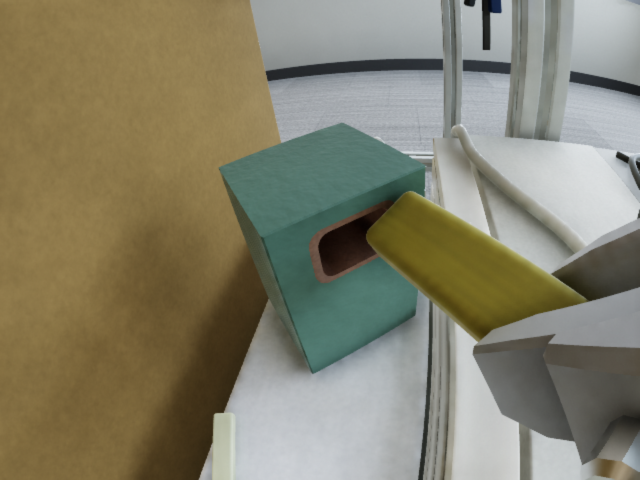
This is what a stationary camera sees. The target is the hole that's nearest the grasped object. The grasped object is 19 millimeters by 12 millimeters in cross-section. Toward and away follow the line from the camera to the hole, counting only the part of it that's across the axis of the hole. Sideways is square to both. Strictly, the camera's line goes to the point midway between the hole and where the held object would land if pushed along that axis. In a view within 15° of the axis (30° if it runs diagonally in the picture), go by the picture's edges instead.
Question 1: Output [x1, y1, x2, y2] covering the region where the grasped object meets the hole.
[300, 100, 630, 430]
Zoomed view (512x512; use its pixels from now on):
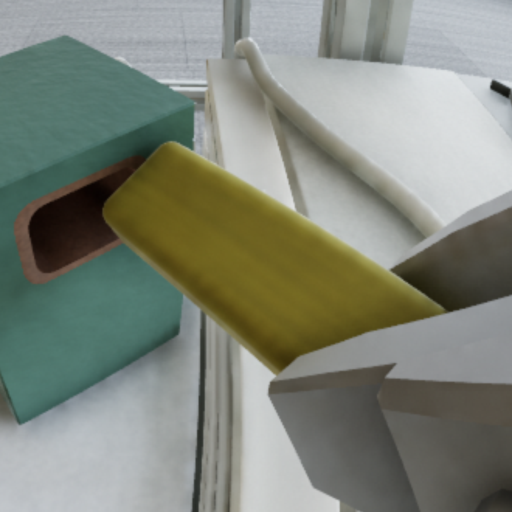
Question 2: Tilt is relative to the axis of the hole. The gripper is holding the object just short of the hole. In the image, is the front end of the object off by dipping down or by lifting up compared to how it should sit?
down
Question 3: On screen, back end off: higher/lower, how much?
Higher, 3°
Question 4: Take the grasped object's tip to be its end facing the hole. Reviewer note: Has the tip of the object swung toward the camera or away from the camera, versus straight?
The tip has swung 4° away from the camera.
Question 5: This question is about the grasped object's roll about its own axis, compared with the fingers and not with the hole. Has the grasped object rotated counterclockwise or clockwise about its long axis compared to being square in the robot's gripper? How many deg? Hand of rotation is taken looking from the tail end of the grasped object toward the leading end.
Counterclockwise, 27°
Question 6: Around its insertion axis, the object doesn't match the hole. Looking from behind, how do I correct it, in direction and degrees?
Clockwise by 25°
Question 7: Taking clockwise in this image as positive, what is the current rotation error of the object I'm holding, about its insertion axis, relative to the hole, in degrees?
-25°
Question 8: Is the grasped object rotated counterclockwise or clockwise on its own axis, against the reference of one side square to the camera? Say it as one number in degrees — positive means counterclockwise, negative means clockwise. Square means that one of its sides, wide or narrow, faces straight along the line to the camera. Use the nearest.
-15
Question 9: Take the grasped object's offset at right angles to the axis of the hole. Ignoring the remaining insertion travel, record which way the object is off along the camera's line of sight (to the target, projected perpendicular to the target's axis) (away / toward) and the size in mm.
Away, 2.8 mm
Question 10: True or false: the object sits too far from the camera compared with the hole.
True
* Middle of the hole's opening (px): x=88, y=221
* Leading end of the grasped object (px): x=142, y=187
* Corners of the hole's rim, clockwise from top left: x=24, y=213, x=138, y=161, x=140, y=227, x=38, y=279
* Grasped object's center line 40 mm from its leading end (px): x=317, y=315
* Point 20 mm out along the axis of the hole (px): x=157, y=289
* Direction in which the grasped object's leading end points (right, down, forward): [-0.45, -0.46, 0.77]
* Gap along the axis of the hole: 0.20 cm
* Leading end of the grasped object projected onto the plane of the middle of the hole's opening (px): x=136, y=182
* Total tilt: 5°
